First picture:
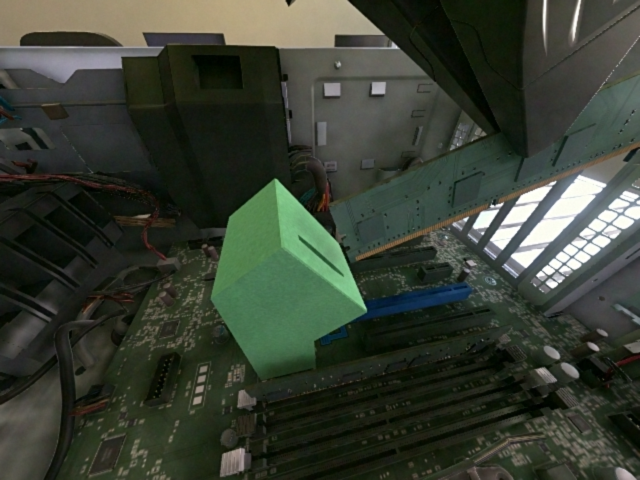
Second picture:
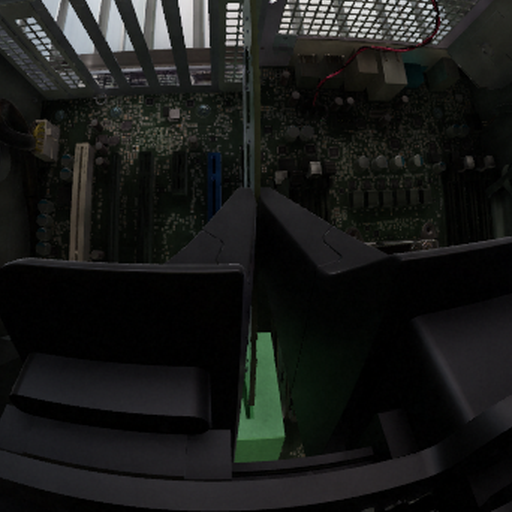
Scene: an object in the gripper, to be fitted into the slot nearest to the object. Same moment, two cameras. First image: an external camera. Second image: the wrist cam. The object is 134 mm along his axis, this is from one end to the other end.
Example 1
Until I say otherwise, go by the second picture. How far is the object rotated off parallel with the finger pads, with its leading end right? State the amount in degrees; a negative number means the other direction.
0
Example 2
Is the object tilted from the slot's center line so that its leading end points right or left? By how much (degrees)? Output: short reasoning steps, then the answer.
Leading end at (248, 379)
50 mm back along its center line: (251, 258)
If it were straight, that would be at (256, 280)
The difference has a component of 5.9 px left
At about 3.27 px/mm, that's 5.9 / 3.27 = 1.8 mm
Its back end leans asin(1.8 / 50) = 2° that way, so its leading end points right
=> Right, 2°
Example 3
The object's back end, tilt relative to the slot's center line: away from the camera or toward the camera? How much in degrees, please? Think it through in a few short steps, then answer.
Leading end at (248, 379)
50 mm back along its center line: (251, 258)
If it were straight, that would be at (256, 280)
The difference has a component of 27.0 px away from the camera
At about 2.0 px/mm, that's 27.0 / 2.0 = 13.5 mm
Its back end leans asin(13.5 / 50) = 16° that way, so its leading end points toward the camera
=> Away, 16°
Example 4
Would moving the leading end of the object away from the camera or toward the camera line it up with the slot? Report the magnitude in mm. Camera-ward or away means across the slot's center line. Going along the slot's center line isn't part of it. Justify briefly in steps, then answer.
The second picture: leading end at (248, 379), slot at (247, 385)
The first picture: leading end at (340, 238), slot at (323, 258)
Let g be the gap along the axis, d the offset away from the second picture's camera, and s the offset to the right in the second picture
s ≈ 0.2 mm
In the second picture it looks 2.6 mm out along the axis: 0.56 g + 0.83 d = 2.6
In the first picture it looks 9.5 mm out along the axis: 0.96 g + 0.17 d - 0.22 s = 9.5
Solving: g = 10.7 mm, d = -4.1 mm
=> Away, 4.1 mm
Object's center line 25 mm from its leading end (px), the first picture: (404, 211)
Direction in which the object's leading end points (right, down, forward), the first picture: [-0.92, 0.38, 0.07]
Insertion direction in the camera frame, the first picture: [-0.80, 0.55, 0.25]
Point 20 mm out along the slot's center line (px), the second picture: (250, 356)
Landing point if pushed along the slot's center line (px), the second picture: (247, 393)
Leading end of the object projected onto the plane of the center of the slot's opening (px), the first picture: (318, 253)
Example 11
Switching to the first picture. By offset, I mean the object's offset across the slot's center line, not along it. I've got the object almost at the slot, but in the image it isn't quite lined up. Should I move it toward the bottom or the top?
bottom
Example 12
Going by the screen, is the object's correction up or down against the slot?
The correction is down on the screen.
